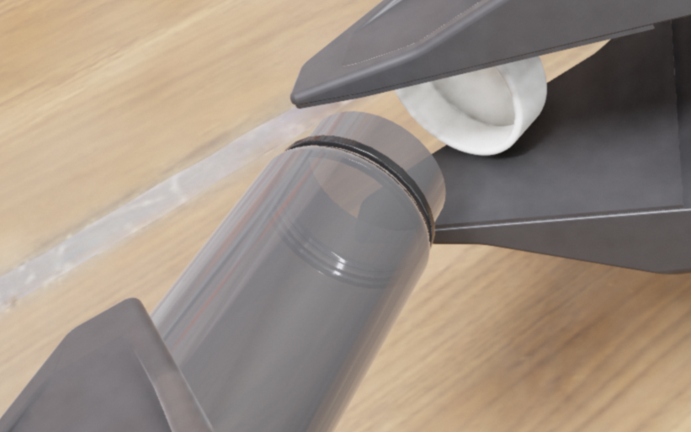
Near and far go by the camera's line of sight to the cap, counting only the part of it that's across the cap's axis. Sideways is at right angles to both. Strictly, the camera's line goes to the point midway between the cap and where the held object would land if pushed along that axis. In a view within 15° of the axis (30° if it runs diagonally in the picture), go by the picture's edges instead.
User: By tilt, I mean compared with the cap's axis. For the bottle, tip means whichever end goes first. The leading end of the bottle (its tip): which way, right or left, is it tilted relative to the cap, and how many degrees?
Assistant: Left, 7.6°
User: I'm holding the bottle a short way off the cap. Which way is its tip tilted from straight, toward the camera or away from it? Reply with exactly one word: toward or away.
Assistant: away
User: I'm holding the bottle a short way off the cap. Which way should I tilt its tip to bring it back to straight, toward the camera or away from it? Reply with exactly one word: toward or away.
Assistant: toward
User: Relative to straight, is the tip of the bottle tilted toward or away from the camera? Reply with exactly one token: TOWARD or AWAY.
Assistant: AWAY
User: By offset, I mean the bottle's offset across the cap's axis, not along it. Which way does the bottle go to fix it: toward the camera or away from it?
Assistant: Away from the camera, 1 mm.
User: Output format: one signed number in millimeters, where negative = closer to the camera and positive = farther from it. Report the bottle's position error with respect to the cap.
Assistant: -1
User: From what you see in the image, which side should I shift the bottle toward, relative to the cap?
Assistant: The left
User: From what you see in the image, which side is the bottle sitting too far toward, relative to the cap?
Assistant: The right
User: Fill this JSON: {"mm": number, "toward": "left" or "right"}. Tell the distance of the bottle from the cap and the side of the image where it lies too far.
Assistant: {"mm": 1, "toward": "right"}
